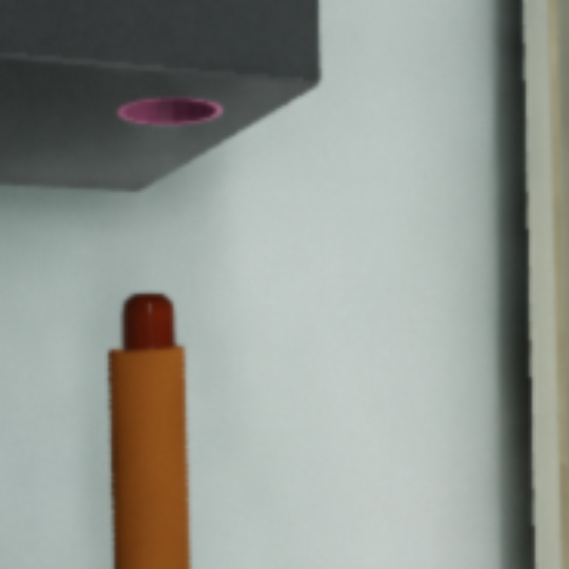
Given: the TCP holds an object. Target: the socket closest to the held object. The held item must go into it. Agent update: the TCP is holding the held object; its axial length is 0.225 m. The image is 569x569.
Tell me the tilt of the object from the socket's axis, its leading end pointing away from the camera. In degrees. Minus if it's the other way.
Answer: -3

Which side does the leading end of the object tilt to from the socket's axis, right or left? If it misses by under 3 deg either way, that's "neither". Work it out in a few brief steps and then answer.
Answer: Leading end at x=147, y=292
20 mm back along its center line: x=149, y=442
If it were straight, that would be at x=149, y=442
The difference has a component of 0.5 px right
At about 7.55 px/mm, that's 0.5 / 7.55 = 0.1 mm
Its tail end leans asin(0.1 / 20) = 0° that way
Final answer: neither

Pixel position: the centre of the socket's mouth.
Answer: x=169, y=111

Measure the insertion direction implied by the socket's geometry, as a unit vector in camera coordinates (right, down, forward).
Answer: [-0.01, -1.00, 0.06]

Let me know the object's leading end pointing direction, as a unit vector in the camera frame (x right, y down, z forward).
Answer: [-0.02, -1.00, 0.00]

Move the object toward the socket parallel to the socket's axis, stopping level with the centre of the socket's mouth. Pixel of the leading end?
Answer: x=145, y=120

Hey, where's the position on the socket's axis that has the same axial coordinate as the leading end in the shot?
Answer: x=172, y=289
